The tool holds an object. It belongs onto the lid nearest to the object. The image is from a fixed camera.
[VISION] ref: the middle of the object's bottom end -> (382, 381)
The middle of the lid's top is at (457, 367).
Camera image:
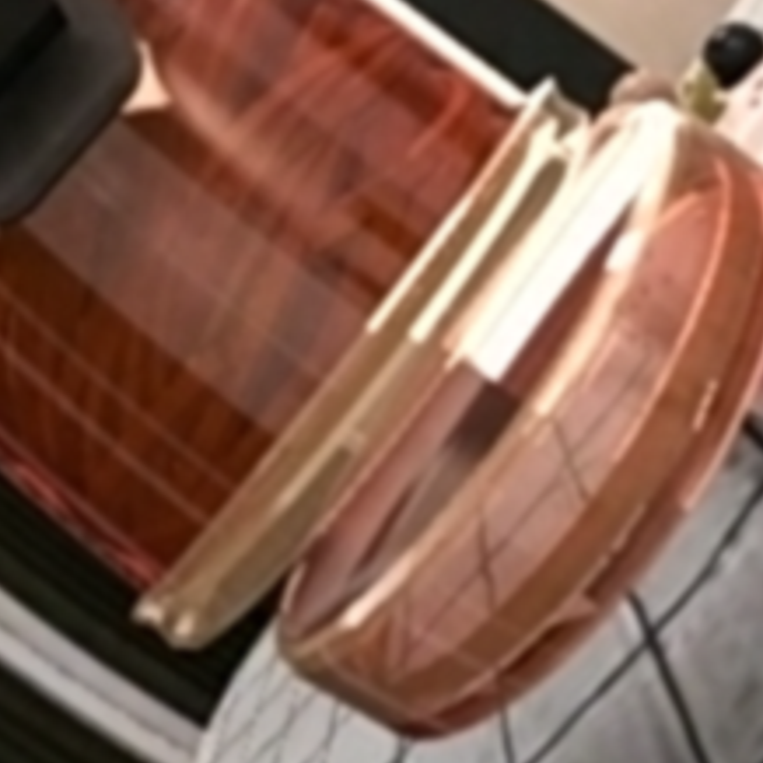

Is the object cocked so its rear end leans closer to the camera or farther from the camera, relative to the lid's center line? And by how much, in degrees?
1 degree farther
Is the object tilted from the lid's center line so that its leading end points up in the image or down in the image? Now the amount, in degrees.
3 degrees down
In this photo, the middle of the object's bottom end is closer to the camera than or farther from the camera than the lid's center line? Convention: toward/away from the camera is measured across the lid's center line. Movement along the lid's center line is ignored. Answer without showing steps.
farther
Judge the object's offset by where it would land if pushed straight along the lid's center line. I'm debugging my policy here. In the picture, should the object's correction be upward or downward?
Upward
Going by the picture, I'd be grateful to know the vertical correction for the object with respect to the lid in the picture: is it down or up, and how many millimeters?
Up, 6.3 mm
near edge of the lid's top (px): (536, 401)
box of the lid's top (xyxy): [270, 97, 670, 659]
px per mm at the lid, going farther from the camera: 1.5
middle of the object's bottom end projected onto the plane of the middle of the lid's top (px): (411, 401)
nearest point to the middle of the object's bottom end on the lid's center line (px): (424, 345)
